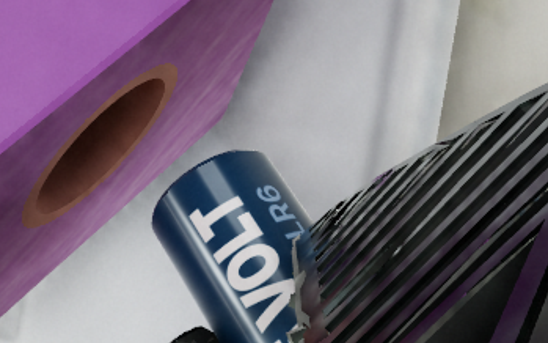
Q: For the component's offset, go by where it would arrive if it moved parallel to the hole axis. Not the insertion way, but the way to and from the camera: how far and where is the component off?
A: 3.2 mm too far from the camera
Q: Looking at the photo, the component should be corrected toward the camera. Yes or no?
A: Yes
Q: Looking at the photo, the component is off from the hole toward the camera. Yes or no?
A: No
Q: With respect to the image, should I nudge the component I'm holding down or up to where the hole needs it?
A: down
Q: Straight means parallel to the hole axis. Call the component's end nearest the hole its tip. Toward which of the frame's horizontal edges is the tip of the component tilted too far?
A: Toward the top edge
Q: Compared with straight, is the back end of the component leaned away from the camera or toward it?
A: Toward the camera
